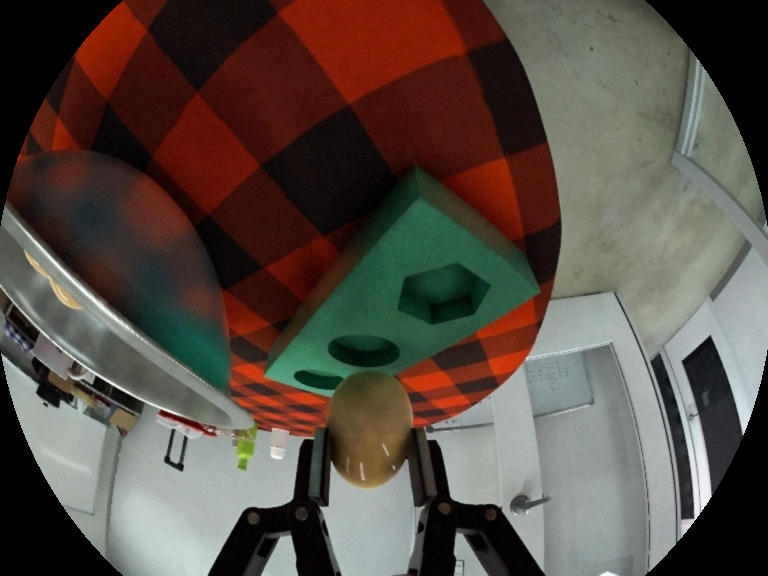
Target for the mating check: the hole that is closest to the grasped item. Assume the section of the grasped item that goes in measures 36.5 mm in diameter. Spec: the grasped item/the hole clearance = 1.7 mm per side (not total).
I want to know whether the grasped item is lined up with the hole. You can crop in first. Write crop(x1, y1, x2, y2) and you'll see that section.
crop(210, 296, 490, 576)
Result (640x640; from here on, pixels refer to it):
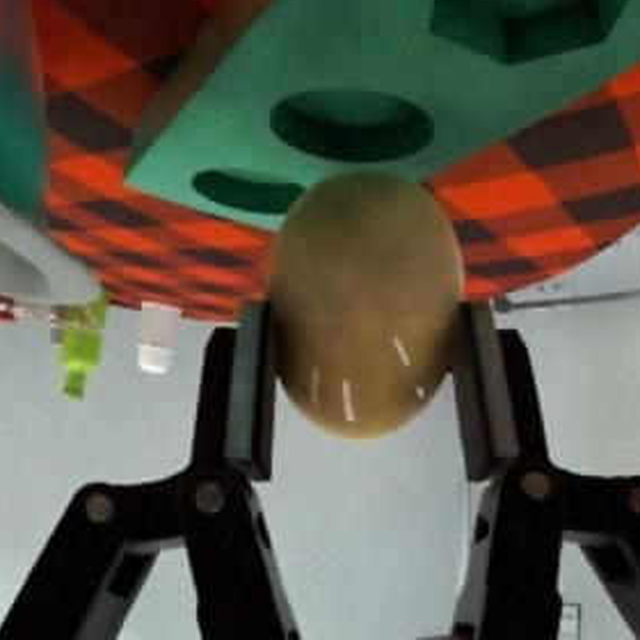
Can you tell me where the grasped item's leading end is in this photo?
(372, 167)
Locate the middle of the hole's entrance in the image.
(351, 129)
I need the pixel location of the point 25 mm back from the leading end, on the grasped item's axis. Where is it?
(365, 274)
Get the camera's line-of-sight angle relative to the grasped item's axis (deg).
86 degrees
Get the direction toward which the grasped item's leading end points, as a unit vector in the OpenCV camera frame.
[0.06, -0.93, 0.36]
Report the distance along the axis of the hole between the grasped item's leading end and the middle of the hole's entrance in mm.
9.6 mm
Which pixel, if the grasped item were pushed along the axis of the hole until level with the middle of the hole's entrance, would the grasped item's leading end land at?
(374, 131)
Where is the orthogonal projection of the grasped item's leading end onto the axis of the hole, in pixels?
(348, 166)
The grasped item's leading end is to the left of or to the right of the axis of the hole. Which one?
right
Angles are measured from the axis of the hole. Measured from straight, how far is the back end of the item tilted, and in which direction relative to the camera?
19°, away from the camera
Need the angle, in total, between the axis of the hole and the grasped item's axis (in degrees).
19 degrees
